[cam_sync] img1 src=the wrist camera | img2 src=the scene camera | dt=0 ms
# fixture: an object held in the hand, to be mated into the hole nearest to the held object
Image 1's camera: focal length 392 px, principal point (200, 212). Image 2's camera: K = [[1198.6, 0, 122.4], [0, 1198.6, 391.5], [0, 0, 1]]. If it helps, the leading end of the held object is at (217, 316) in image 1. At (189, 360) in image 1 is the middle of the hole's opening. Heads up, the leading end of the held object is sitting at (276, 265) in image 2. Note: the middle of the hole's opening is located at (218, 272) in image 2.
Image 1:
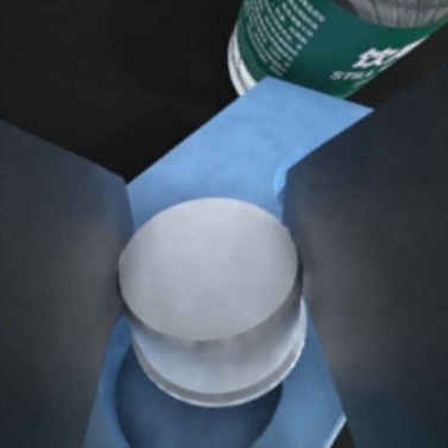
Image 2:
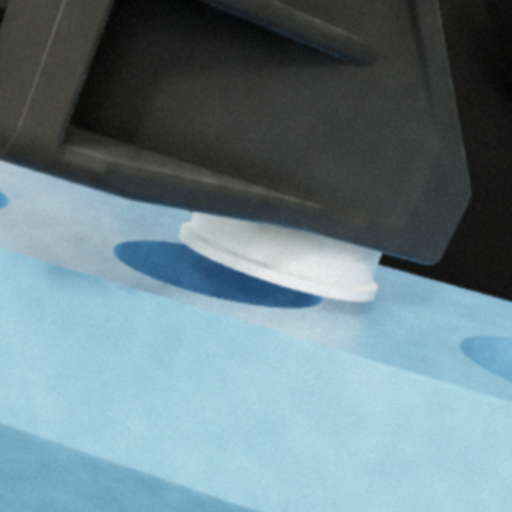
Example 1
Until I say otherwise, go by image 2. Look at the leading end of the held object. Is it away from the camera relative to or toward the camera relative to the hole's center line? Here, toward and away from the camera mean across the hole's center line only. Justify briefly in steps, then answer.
Image 2: leading end at (276, 265), hole at (218, 272)
Image 1: leading end at (217, 316), hole at (189, 360)
Let g be the gap along the axis, d the offset away from image 2's camera, and s the offset to the right in image 2
s ≈ 8.6 mm
In image 2 it looks 3.2 mm out along the axis: 0.98 g + 0.21 d = 3.2
In image 1 it looks 5.0 mm out along the axis: 0.38 g + 0.75 d + 0.54 s = 5.0
Solving: g = 3.5 mm, d = -1.3 mm
So: toward

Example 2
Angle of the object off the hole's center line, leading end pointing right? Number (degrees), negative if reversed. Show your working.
Leading end at (276, 265)
10 mm back along its center line: (296, 203)
If it were straight, that would be at (292, 203)
The difference has a component of 4.3 px right
At about 6.5 px/mm, that's 4.3 / 6.5 = 0.7 mm
Its back end leans asin(0.7 / 10) = 4° that way, so its leading end points left
So: -4

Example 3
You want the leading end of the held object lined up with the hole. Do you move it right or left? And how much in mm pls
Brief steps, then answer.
Leading end at (276, 265), hole at (218, 272)
Gap along the axis ≈ 3.7 mm
Pushed straight in, it lands at (270, 287)
Its miss has a component of 54.2 px right
Scale that way ≈ 6.31 px/mm
Offset = 54.2 / 6.31 = 8.6 mm
So: left, 8.6 mm

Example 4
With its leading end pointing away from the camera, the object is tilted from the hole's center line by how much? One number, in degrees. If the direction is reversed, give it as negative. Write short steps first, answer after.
If it were straight, the object would be seen about 79° from end-on
It's seen about 81° from end-on
Its back end leans 81 - 79 = 2° away from the camera, so its leading end points toward the camera
So: -2

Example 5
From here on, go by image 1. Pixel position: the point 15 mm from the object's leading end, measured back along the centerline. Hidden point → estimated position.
(208, 267)

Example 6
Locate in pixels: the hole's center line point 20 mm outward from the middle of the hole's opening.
(168, 309)

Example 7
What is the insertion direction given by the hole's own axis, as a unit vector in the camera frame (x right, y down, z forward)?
[0.13, 0.66, 0.74]

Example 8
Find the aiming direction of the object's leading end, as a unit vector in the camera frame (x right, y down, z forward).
[0.13, 0.71, 0.69]

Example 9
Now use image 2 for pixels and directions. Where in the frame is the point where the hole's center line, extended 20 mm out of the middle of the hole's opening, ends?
(248, 148)

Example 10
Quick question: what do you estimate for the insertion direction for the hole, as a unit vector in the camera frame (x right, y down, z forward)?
[-0.21, 0.92, 0.32]

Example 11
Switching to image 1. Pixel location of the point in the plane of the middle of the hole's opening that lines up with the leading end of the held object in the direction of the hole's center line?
(219, 325)

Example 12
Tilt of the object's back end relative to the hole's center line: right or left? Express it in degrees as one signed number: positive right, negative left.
1
